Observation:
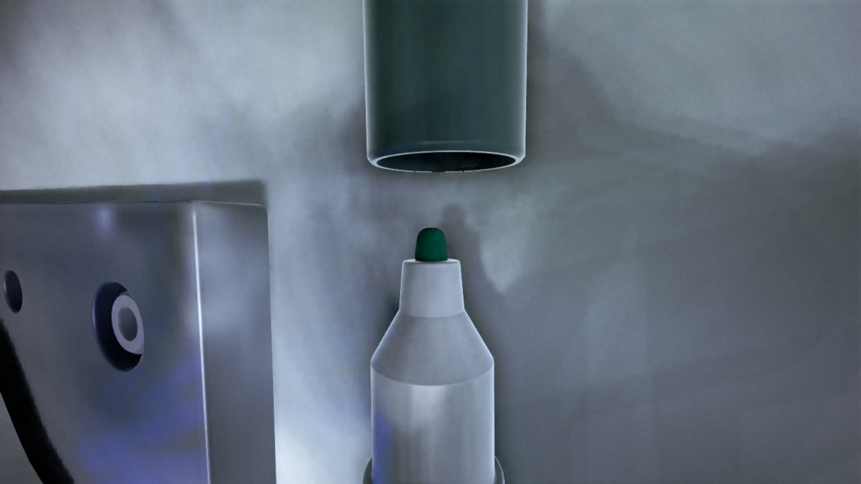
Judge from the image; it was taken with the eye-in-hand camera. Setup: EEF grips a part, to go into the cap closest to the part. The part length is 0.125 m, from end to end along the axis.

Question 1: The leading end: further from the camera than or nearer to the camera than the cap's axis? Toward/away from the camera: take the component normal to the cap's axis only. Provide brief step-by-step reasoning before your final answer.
Leading end at (430, 227), cap at (445, 163)
Gap along the axis ≈ 7.3 mm
Pushed straight in, it lands at (430, 167)
Its miss has a component of 3.4 px further from the camera
Scale that way ≈ 1.18 px/mm
Offset = 3.4 / 1.18 = 2.9 mm
Final answer: further
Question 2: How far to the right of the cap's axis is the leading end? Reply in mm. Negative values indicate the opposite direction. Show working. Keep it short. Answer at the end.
Leading end at (430, 227), cap at (445, 163)
Gap along the axis ≈ 7.3 mm
Pushed straight in, it lands at (430, 167)
Its miss has a component of 14.9 px to the left
Scale that way ≈ 8.63 px/mm
Offset = 14.9 / 8.63 = 1.7 mm
Final answer: -1.7
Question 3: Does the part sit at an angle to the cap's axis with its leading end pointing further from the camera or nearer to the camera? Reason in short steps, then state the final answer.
Leading end at (430, 227)
30 mm back along its center line: (432, 468)
If it were straight, that would be at (432, 455)
The difference has a component of 13.2 px nearer to the camera
At about 6.01 px/mm, that's 13.2 / 6.01 = 2.2 mm
Its rear end leans asin(2.2 / 30) = 4° that way, so its leading end points further from the camera
Final answer: further
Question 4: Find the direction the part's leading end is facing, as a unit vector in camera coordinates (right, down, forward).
[-0.01, -1.00, -0.02]
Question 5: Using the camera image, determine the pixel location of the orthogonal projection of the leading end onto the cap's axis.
(445, 228)
